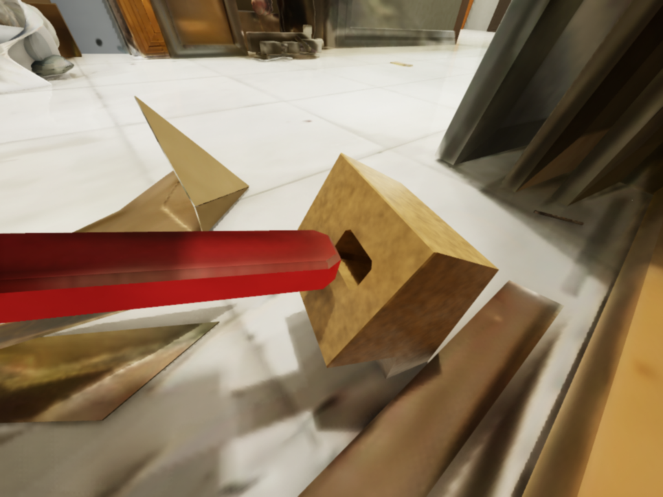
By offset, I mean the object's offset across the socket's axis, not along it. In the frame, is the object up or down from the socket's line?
It's down from the line in the frame.
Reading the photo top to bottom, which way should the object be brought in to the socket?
Toward the top
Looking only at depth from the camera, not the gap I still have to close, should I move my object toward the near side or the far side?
Toward the near side.
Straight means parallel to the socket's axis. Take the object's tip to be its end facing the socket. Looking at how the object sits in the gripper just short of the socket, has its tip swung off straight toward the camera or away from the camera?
Its tip has swung 15° toward the camera.
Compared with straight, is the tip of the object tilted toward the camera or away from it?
The tip is tilted 15° toward the camera.
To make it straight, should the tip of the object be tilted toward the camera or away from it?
The tip should be tilted 15° away from the camera.
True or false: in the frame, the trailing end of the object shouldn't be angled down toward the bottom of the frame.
True
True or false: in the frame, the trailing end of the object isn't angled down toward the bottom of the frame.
False
